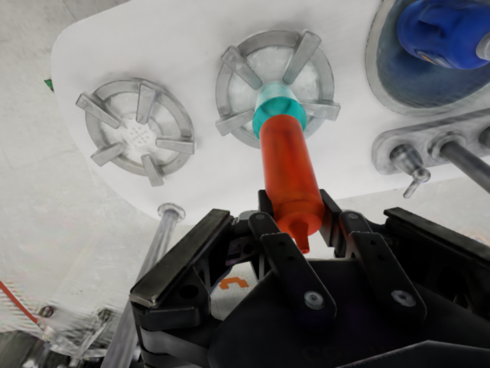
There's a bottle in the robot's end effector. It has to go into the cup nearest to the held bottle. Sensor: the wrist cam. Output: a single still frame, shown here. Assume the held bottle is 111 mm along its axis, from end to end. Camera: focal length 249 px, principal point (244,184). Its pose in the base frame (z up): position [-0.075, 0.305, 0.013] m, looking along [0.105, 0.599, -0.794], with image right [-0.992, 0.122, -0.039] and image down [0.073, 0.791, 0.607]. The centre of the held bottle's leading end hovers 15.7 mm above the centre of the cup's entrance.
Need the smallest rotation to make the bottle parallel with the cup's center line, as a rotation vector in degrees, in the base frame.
[8, 2, 0]
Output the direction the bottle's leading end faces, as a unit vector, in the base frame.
[0.03, -0.14, -0.99]
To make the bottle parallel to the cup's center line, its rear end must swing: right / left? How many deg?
Left, 1 degree
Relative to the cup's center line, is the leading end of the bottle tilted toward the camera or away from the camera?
Toward
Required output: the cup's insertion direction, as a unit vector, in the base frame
[0.00, 0.00, -1.00]
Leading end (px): (280,132)
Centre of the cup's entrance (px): (279,124)
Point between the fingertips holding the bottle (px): (289,202)
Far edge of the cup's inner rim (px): (283,146)
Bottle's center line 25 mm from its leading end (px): (284,150)
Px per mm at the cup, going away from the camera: 1.0
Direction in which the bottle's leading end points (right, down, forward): [-0.01, -0.71, 0.70]
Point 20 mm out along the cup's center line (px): (281,134)
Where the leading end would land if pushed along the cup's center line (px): (279,124)
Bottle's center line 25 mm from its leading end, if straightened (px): (282,147)
